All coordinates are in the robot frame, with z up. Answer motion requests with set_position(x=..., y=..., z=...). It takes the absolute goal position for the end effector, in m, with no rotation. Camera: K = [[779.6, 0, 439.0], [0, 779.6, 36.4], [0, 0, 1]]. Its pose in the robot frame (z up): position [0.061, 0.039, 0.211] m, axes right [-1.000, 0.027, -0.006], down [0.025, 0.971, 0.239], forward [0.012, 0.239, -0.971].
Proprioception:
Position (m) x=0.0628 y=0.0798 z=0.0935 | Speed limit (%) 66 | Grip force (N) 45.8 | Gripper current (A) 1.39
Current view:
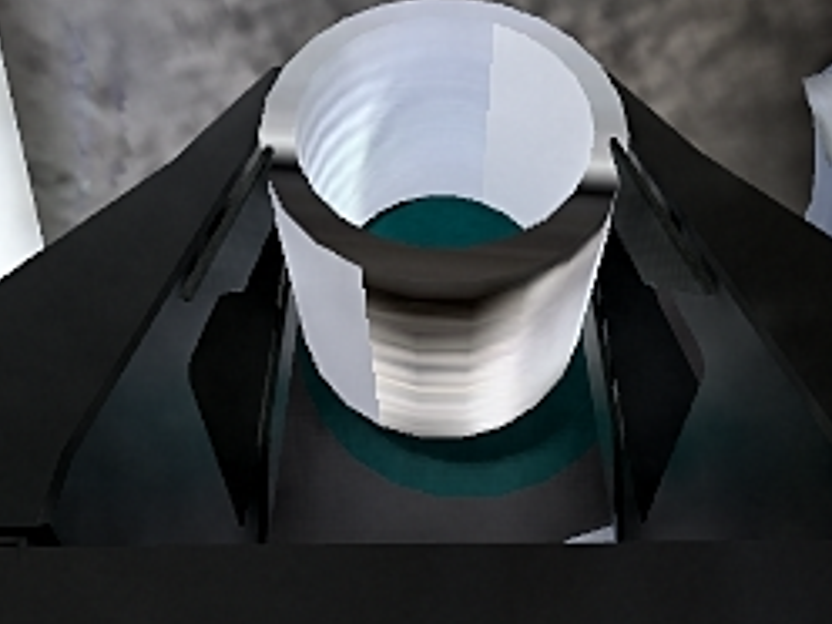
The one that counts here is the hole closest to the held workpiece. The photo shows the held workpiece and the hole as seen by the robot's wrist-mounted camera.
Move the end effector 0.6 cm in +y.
set_position(x=0.0628, y=0.0858, z=0.0935)
